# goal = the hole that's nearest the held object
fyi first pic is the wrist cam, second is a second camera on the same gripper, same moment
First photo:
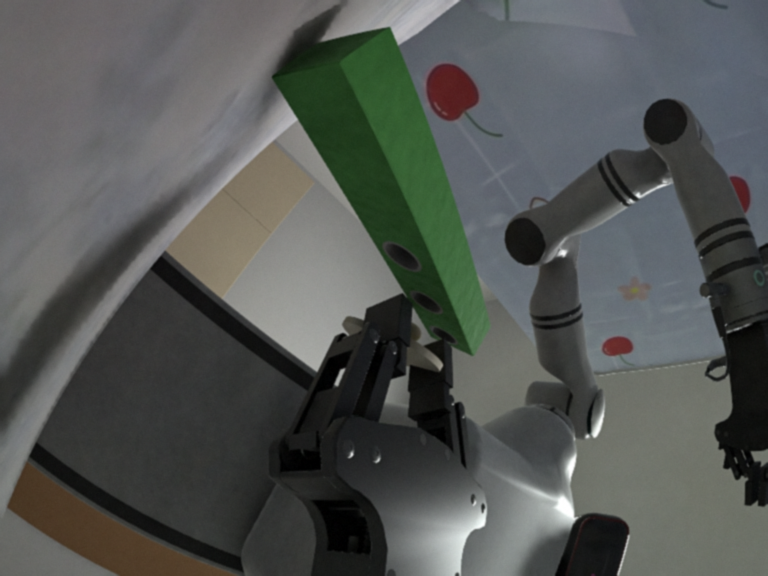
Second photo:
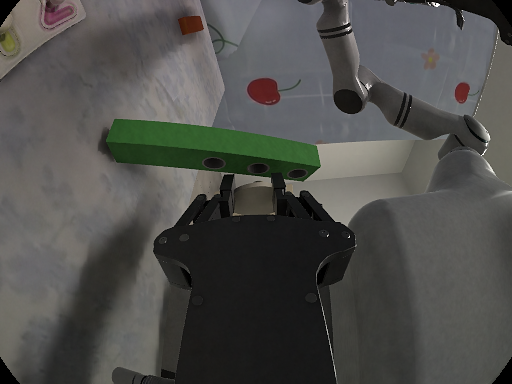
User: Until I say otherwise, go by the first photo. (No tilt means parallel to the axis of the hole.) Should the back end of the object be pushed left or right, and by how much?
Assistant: Left, 4.1°
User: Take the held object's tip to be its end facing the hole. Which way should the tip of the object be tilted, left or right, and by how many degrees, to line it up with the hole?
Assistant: Right, 4.1 degrees
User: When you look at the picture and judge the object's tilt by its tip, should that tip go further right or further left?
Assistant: The tip should go further right.
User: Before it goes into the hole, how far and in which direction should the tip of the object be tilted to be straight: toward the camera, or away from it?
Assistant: 4.3° toward the camera
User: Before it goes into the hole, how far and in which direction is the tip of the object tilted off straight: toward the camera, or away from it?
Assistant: 4.3° away from the camera
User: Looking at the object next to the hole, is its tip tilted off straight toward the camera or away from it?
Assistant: Its tip is tilted off away from the camera.
